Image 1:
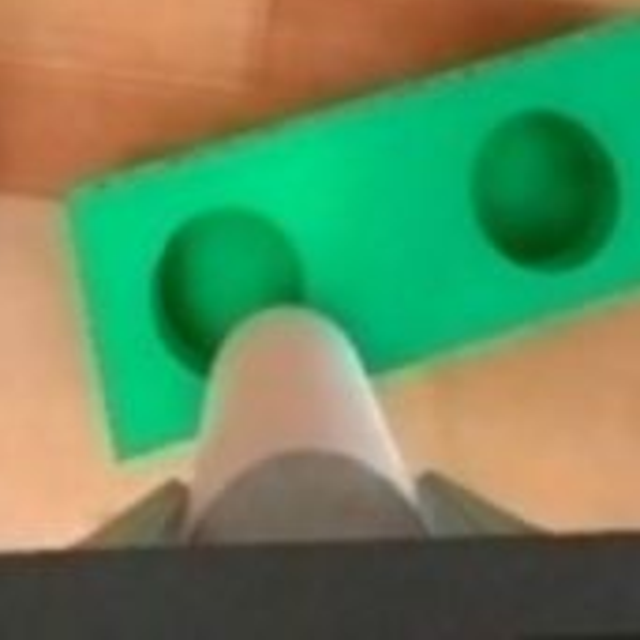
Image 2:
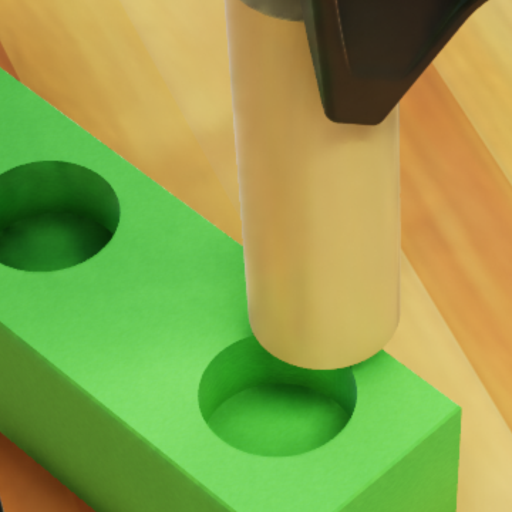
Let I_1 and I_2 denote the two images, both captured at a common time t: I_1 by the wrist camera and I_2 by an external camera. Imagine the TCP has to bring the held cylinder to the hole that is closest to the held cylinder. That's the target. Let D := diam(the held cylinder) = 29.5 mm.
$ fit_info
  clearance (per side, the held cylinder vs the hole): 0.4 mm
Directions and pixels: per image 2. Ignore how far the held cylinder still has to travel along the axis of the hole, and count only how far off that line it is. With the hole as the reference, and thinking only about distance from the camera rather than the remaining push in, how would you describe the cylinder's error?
Further from the camera than the target
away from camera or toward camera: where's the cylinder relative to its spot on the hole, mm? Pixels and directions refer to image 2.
away from camera, 18 mm
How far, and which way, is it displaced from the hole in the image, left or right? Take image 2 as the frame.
9 mm right
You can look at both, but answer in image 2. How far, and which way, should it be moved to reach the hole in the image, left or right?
9 mm left
